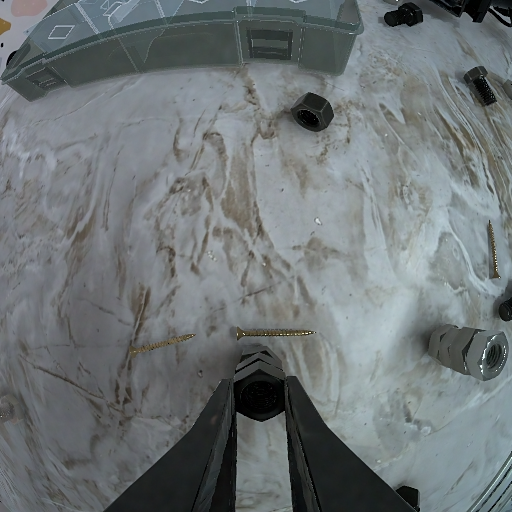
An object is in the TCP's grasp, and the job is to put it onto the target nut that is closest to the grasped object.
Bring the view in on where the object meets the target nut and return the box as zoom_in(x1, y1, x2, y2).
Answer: zoom_in(220, 350, 320, 450)
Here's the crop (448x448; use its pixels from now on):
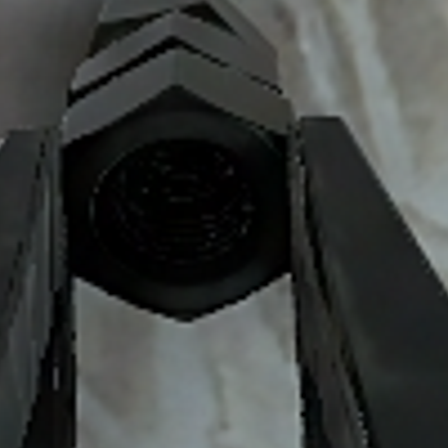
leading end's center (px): [182, 159]
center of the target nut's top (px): [176, 152]
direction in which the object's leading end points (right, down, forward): [0.03, 0.07, 1.00]
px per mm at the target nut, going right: 10.4
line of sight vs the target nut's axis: 22°
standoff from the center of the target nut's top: 2.5 mm
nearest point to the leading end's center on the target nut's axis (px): [175, 162]
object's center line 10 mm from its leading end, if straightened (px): [178, 200]
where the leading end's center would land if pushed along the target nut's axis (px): [183, 150]

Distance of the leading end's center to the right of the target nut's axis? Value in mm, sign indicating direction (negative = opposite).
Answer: 0.7

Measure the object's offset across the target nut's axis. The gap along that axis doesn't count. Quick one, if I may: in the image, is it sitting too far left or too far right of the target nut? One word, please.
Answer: right

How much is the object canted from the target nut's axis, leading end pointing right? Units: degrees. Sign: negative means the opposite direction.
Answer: -1

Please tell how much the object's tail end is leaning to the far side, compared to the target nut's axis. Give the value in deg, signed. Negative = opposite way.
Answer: 2

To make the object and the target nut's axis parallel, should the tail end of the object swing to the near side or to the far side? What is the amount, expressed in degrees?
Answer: near side, 2°
